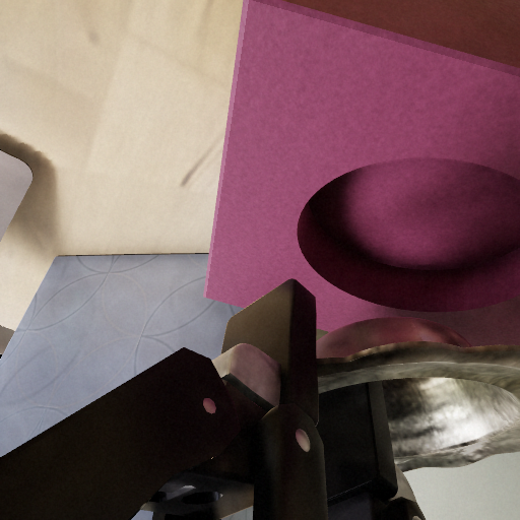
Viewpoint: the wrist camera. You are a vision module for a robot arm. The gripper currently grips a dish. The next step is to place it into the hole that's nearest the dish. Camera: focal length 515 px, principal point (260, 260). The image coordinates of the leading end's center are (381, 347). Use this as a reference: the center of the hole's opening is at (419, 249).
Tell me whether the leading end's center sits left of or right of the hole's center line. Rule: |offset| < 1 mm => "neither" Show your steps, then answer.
Leading end at (381, 347), hole at (419, 249)
Gap along the axis ≈ 12.6 mm
Pushed straight in, it lands at (385, 309)
Its miss has a component of 29.1 px left
Scale that way ≈ 3.82 px/mm
Offset = 29.1 / 3.82 = 7.6 mm
Final answer: left
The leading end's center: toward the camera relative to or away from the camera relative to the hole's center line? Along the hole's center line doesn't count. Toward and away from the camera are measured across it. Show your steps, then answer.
Leading end at (381, 347), hole at (419, 249)
Gap along the axis ≈ 12.6 mm
Pushed straight in, it lands at (385, 309)
Its miss has a component of 62.3 px away from the camera
Scale that way ≈ 2.0 px/mm
Offset = 62.3 / 2.0 = 31.2 mm
Final answer: away
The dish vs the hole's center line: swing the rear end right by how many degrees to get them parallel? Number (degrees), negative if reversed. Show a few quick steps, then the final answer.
Leading end at (381, 347)
20 mm back along its center line: (392, 416)
If it were straight, that would be at (373, 415)
The difference has a component of 18.3 px right
At about 3.94 px/mm, that's 18.3 / 3.94 = 4.6 mm
Its rear end leans asin(4.6 / 20) = 13° that way, so its leading end points left
Final answer: -13
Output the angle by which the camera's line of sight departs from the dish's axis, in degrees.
65
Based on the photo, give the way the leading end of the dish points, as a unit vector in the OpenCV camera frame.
[-0.01, -0.81, 0.58]
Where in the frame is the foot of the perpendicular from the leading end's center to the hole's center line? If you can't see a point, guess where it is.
(416, 292)
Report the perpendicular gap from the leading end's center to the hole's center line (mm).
32.1
